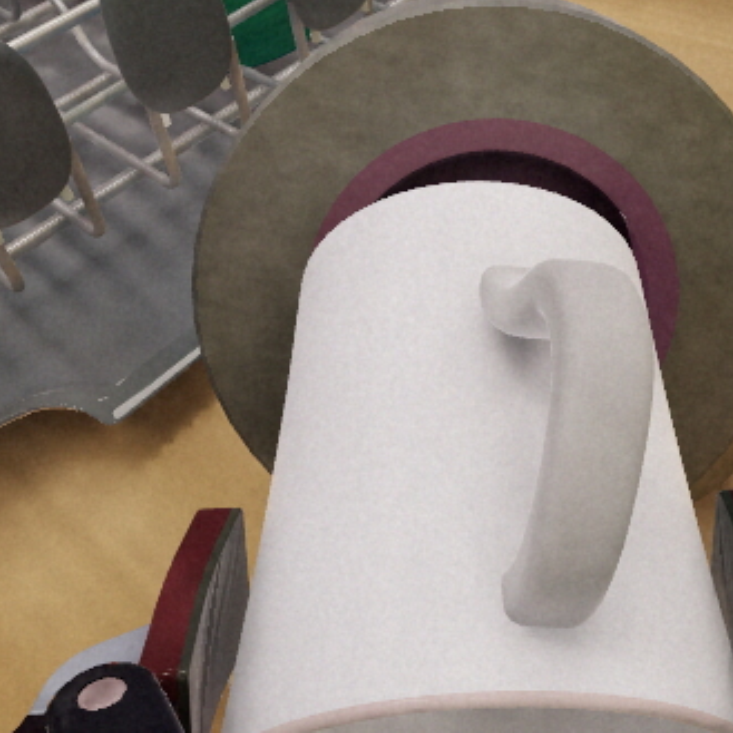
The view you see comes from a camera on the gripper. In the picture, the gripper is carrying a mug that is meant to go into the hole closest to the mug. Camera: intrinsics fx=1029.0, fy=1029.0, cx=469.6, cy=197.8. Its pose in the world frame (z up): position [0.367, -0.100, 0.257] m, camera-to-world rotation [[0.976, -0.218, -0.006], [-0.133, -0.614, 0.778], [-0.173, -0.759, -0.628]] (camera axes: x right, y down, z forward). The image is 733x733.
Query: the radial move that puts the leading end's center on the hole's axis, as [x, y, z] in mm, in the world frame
[3.1, -4.1, -9.0]
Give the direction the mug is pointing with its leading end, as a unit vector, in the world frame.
[0.12, 0.98, 0.14]
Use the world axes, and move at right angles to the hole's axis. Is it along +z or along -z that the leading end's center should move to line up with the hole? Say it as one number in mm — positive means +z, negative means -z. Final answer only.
-9.0
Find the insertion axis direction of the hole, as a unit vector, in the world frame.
[0.03, 0.91, -0.41]
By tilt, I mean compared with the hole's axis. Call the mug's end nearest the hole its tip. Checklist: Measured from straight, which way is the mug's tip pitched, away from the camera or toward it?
The tip is pitched 32° toward the camera.
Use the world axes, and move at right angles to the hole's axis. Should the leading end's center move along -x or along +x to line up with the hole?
+x
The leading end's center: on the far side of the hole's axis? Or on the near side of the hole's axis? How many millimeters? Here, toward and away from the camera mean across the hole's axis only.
near side, 9.4 mm
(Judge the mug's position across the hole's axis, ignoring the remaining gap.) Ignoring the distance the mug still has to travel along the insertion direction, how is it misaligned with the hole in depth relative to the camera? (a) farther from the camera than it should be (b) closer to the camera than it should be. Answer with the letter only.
b
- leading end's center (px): (470, 295)
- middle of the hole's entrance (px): (492, 302)
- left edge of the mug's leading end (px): (303, 307)
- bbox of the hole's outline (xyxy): [336, 151, 647, 443]
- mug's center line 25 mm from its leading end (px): (475, 410)
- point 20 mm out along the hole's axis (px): (497, 340)
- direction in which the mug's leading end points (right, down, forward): [-0.04, -0.73, 0.68]
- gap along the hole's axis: 19.4 mm
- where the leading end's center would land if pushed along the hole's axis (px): (468, 262)
